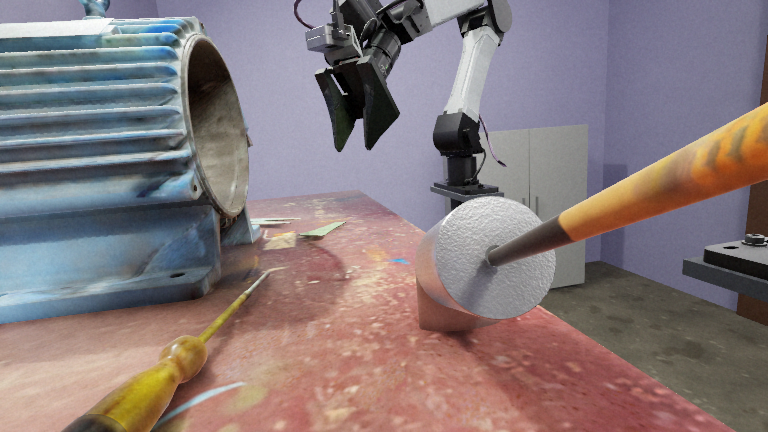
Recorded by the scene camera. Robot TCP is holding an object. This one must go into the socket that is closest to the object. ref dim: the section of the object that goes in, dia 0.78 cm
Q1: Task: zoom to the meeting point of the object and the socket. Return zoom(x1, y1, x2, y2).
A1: zoom(450, 220, 550, 320)
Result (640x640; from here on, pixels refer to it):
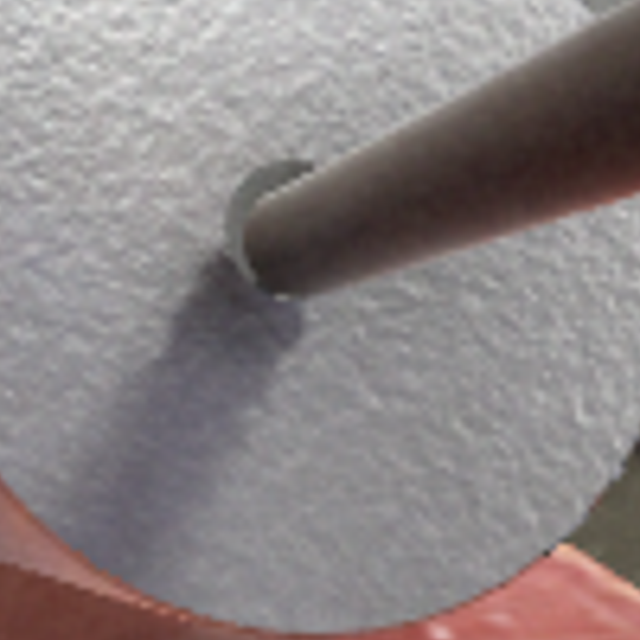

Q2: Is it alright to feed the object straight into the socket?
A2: Not yet. Tilt the object's rear end 5.5° toward the bottom of the picture and 3.9° to the near side, pivoting on its leading end. Shift the object 1.1 mm toward the top of the picture and 1.4 mm to the far side. Then push it straight in.

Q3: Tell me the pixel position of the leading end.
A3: (284, 250)

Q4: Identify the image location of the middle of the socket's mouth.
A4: (294, 229)

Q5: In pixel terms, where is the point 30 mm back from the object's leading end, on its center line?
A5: (526, 145)

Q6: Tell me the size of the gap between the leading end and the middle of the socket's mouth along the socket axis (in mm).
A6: 1.2 mm
